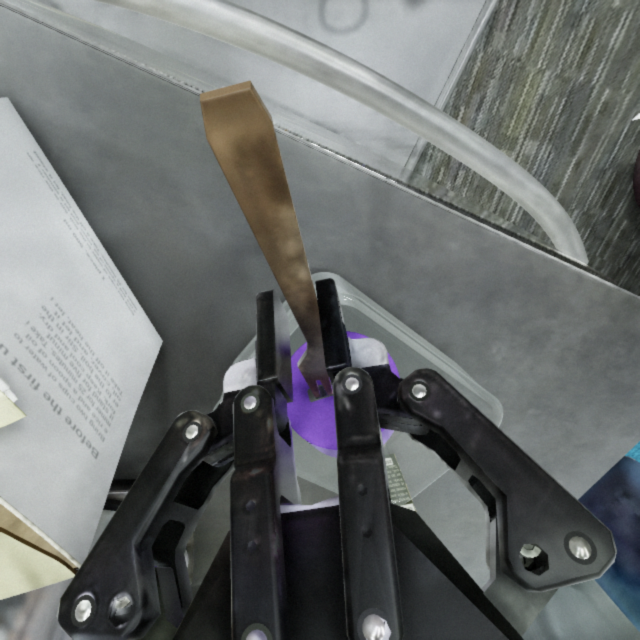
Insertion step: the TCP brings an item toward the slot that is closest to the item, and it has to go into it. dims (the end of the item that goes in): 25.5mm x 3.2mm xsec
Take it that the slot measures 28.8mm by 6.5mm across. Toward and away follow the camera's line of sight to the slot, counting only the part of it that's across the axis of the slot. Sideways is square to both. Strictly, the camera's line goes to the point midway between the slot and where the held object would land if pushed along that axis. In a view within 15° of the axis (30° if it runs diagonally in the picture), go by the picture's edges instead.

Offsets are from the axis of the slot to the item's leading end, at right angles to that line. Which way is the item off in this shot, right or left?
It's off to the left.
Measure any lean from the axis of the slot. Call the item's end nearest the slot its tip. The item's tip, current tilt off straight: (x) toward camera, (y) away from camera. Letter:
x
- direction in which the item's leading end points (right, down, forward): [0.16, 0.50, 0.85]
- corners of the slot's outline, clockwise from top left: [312, 388], [361, 373], [364, 383], [315, 399]
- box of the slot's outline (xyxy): [312, 373, 364, 399]
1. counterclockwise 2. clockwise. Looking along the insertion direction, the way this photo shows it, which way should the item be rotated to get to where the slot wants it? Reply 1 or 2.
1
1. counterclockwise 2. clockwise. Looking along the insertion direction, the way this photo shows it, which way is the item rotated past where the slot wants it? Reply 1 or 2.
2
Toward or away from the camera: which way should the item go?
Away from the camera
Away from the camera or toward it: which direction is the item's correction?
Away from the camera.
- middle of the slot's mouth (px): [338, 386]
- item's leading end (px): [336, 391]
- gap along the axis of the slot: 4.5 mm
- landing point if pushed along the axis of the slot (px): [337, 393]
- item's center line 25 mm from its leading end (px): [329, 373]
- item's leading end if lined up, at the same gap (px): [337, 384]
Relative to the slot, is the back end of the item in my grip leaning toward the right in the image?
Yes
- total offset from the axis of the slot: 4.1 mm
